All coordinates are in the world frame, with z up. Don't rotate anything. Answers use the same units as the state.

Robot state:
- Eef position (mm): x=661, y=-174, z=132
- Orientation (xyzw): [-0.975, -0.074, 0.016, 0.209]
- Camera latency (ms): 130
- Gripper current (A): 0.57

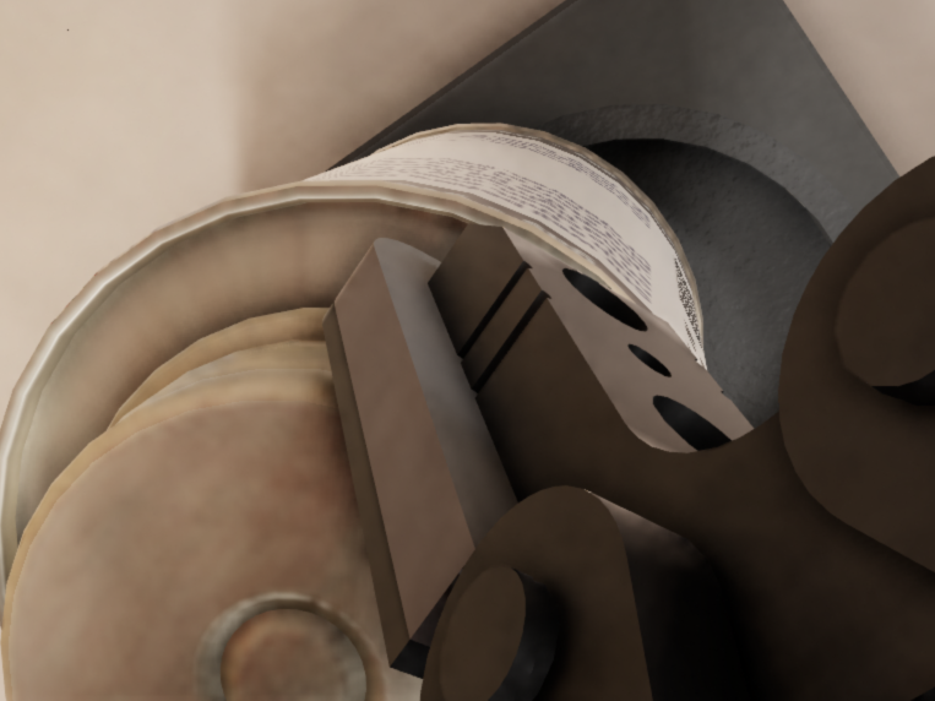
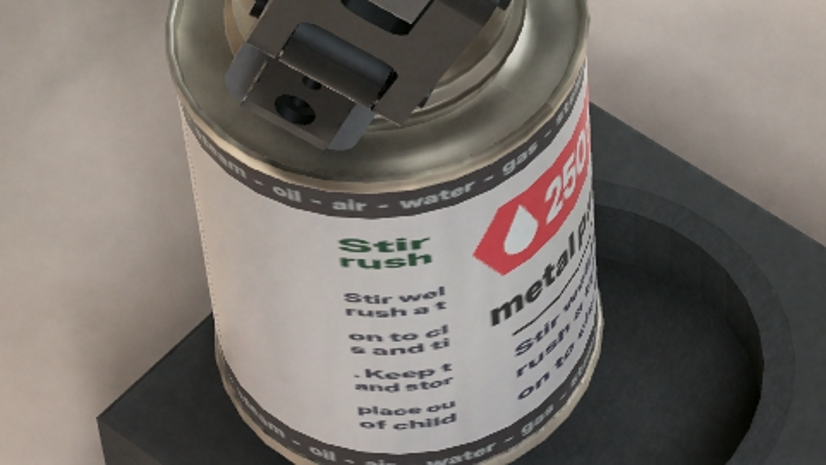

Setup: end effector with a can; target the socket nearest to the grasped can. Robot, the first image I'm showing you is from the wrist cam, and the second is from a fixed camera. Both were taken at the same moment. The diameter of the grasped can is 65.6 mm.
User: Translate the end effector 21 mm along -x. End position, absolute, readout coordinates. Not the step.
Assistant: x=640, y=-174, z=132

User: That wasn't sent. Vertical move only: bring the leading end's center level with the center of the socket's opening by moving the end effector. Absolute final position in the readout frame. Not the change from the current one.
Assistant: x=661, y=-174, z=121
